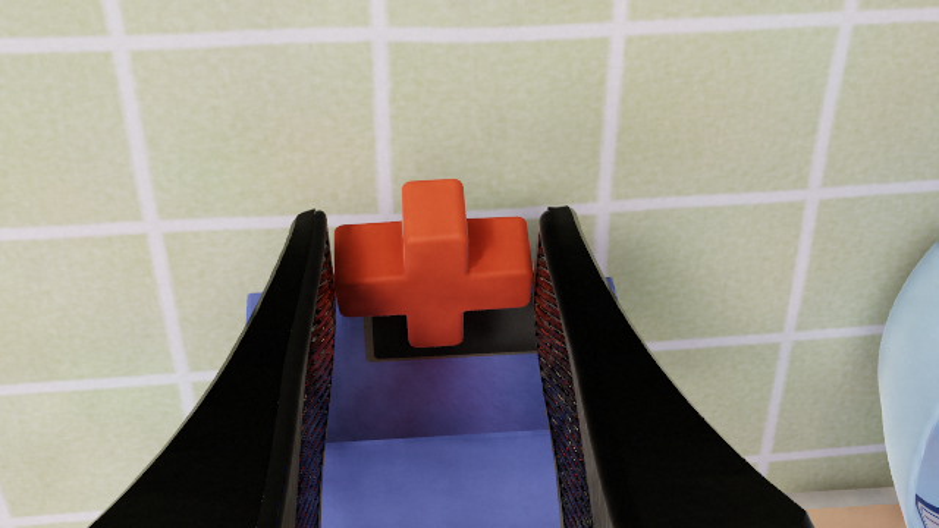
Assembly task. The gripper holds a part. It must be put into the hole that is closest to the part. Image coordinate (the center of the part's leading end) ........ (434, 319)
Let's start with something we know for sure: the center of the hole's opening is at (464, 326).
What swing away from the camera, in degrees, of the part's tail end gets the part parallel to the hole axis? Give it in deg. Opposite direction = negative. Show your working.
If it were straight, the part would be seen about 40° from end-on
It's seen about 32° from end-on
Its tail end leans 40 - 32 = 8° nearer to the camera, so its leading end points further from the camera
Answer: 8
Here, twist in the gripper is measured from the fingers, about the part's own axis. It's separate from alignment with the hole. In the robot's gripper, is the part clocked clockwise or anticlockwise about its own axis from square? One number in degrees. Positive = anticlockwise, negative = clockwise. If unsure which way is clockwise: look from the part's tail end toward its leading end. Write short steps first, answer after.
Across its leading end, its midline runs from (407, 321) to (460, 318)
Square in the fingers, that would run from (407, 320) to (460, 319)
So it's rolled about 2° anticlockwise
Answer: 2
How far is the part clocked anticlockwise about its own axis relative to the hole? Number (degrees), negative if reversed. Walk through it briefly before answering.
Across its leading end, its midline runs from (407, 321) to (460, 318)
Matched to the hole, that would run from (407, 321) to (460, 317)
So it's rolled about 1° clockwise
Answer: -1
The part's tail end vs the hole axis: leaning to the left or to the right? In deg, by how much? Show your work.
Leading end at (434, 319)
30 mm back along its center line: (434, 219)
If it were straight, that would be at (439, 199)
The difference has a component of 3.2 px to the left
At about 6.32 px/mm, that's 3.2 / 6.32 = 0.5 mm
Its tail end leans asin(0.5 / 30) = 1° that way, so its leading end points to the right
Answer: Left, 1°
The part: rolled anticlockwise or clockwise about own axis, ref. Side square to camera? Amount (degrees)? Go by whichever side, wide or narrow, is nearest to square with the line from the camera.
Anticlockwise, 3°
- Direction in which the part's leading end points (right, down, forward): [-0.03, 0.57, 0.82]
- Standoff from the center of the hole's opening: 1.4 mm
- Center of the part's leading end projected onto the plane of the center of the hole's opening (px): (434, 324)
